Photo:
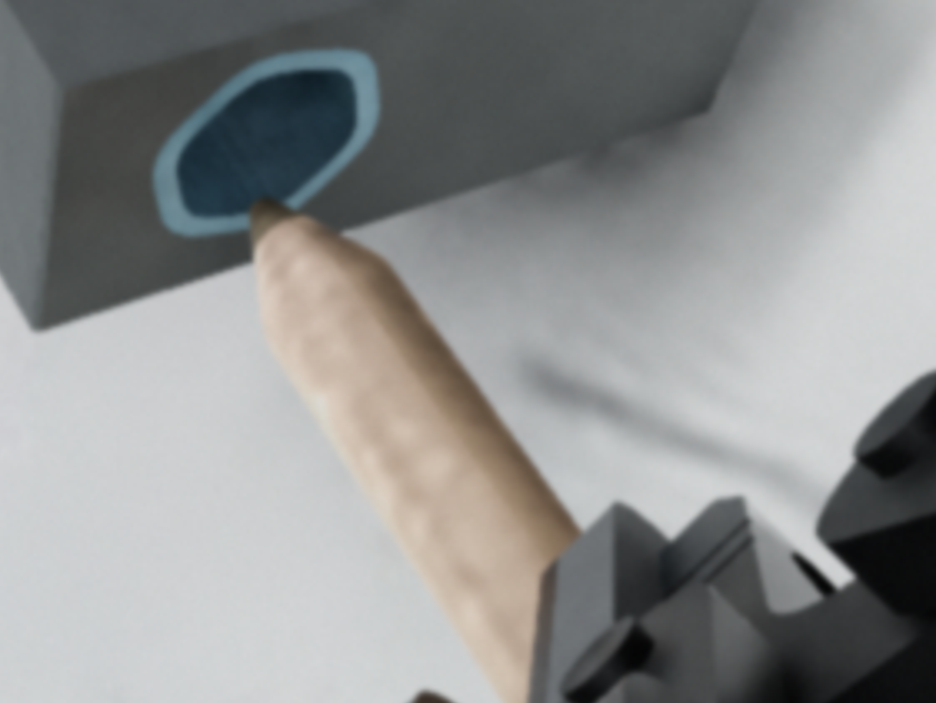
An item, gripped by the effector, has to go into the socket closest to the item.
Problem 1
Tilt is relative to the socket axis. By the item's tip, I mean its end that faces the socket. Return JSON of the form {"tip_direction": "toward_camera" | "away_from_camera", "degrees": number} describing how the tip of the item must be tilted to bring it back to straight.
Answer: {"tip_direction": "toward_camera", "degrees": 13}

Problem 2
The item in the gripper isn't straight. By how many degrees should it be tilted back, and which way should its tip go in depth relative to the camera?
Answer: 13°, tip toward the camera

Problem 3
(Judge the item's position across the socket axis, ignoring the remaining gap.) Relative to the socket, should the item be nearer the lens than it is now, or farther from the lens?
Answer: Nearer

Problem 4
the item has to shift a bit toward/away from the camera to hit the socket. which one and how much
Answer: toward, 2.5 mm

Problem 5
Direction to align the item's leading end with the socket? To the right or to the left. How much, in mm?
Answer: 3.3 mm right

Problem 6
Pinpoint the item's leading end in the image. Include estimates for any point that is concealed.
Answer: (262, 210)

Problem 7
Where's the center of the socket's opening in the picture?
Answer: (268, 145)

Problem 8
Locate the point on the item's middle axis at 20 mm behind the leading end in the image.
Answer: (370, 366)

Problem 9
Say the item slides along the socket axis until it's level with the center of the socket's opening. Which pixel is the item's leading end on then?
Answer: (244, 181)

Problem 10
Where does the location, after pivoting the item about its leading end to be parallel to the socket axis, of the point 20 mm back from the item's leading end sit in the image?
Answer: (382, 395)
